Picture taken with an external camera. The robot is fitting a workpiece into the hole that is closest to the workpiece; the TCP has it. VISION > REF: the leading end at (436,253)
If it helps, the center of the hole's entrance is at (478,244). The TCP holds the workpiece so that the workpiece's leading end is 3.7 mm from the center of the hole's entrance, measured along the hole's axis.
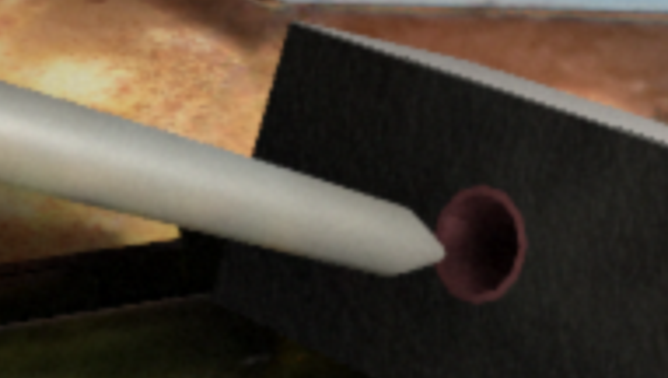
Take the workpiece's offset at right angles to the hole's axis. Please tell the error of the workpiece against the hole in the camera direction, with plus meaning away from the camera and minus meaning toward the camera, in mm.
+1 mm

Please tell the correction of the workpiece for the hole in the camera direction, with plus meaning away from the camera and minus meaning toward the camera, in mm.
-1 mm

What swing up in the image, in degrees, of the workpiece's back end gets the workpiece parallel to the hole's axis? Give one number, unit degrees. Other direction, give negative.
-5.3

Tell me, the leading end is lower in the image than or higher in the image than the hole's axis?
lower

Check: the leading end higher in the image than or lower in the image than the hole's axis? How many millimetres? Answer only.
1 mm lower

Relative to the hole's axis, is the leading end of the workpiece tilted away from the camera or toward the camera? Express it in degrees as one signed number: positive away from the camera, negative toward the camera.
+11.5

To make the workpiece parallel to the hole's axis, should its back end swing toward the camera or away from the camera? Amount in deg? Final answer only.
11.5° away

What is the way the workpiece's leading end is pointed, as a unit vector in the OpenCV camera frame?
[0.38, 0.23, 0.89]

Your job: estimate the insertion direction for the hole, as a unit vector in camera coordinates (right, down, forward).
[0.57, 0.15, 0.81]

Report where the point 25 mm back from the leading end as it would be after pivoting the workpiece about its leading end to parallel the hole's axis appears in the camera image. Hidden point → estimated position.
(214,233)

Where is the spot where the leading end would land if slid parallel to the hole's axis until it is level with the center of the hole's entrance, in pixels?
(463,255)
